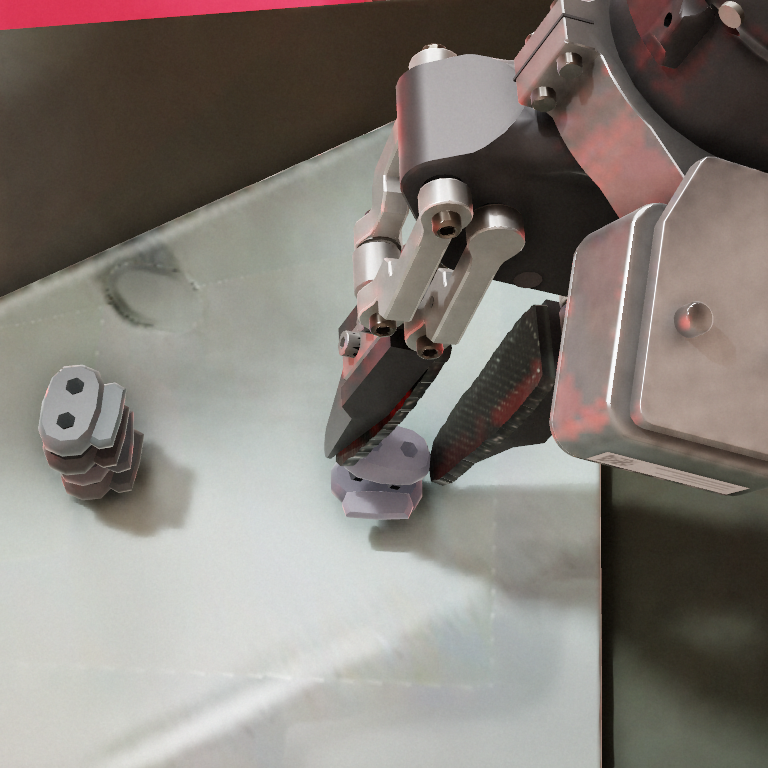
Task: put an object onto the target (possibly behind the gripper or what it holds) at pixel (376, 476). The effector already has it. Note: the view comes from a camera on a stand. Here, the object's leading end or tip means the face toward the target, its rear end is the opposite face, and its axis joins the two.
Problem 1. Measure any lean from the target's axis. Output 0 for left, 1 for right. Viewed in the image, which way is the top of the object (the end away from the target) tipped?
1
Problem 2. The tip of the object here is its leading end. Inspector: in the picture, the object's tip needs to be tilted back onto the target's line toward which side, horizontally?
Right
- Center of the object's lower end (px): (378, 460)
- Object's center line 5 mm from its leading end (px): (387, 450)
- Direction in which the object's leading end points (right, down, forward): [-0.41, 0.49, 0.77]
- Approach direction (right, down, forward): [0.01, 0.45, 0.89]
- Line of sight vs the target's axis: 25°
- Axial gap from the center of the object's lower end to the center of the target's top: 8.4 mm
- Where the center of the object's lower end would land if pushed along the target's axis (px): (379, 475)
